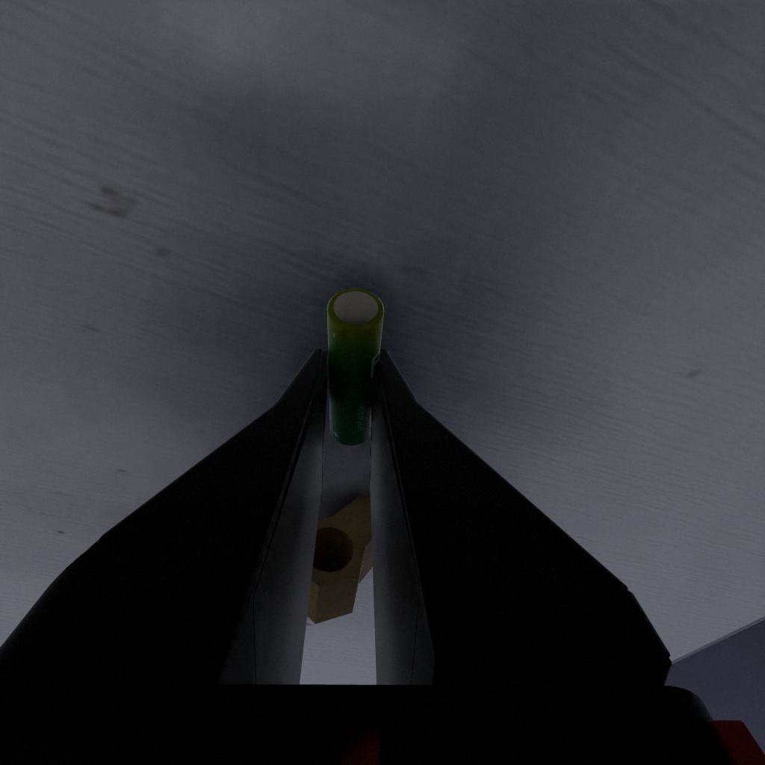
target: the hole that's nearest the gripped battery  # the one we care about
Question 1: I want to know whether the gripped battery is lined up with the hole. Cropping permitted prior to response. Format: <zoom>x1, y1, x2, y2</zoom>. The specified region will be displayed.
<zoom>160, 240, 580, 660</zoom>
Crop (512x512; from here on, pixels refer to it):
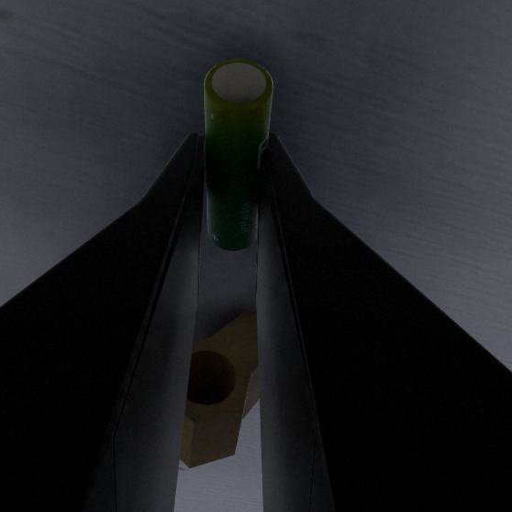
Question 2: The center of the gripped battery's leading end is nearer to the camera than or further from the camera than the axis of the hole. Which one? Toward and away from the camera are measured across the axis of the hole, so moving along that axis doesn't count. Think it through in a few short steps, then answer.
Leading end at (233, 232), hole at (206, 376)
Gap along the axis ≈ 45.4 mm
Pushed straight in, it lands at (217, 353)
Its miss has a component of 24.5 px further from the camera
Scale that way ≈ 3.67 px/mm
Offset = 24.5 / 3.67 = 6.7 mm
So: further
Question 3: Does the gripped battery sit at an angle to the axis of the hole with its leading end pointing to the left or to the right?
right
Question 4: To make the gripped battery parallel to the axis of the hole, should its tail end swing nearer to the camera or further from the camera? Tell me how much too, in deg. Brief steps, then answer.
Leading end at (233, 232)
30 mm back along its center line: (236, 141)
If it were straight, that would be at (247, 116)
The difference has a component of 23.4 px nearer to the camera
At about 3.79 px/mm, that's 23.4 / 3.79 = 6.2 mm
Its tail end leans asin(6.2 / 30) = 12° that way, so its leading end points further from the camera
So: further, 12°
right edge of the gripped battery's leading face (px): (257, 234)
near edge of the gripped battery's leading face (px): (230, 254)
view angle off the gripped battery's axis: 30°
